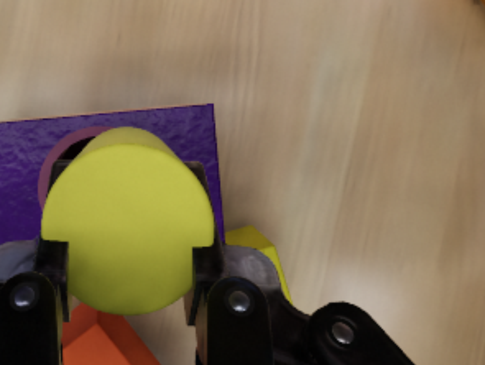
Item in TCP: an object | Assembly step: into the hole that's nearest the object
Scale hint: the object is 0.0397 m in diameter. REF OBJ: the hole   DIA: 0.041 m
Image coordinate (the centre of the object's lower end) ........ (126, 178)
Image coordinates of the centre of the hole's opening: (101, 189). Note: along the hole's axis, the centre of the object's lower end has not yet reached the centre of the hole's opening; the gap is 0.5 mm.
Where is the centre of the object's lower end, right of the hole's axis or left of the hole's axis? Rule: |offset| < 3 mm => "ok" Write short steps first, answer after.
Leading end at (126, 178), hole at (101, 189)
Gap along the axis ≈ 0.5 mm
Pushed straight in, it lands at (126, 178)
Its miss has a component of 25.7 px right
Scale that way ≈ 2.6 px/mm
Offset = 25.7 / 2.6 = 9.9 mm
Answer: Right
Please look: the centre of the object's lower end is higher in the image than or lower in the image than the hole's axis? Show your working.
Leading end at (126, 178), hole at (101, 189)
Gap along the axis ≈ 0.5 mm
Pushed straight in, it lands at (126, 178)
Its miss has a component of 10.9 px up in the image
Scale that way ≈ 2.59 px/mm
Offset = 10.9 / 2.59 = 4.2 mm
Answer: Higher
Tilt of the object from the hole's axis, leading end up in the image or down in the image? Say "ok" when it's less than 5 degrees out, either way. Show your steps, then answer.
Leading end at (126, 178)
50 mm back along its center line: (127, 206)
If it were straight, that would be at (129, 206)
The difference has a component of 0.4 px up in the image
At about 3.56 px/mm, that's 0.4 / 3.56 = 0.1 mm
Its back end leans asin(0.1 / 50) = 0° that way
Answer: ok
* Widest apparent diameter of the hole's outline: 107 px
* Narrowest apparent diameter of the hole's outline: 105 px
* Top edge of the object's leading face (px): (126, 126)
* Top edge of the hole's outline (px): (101, 135)
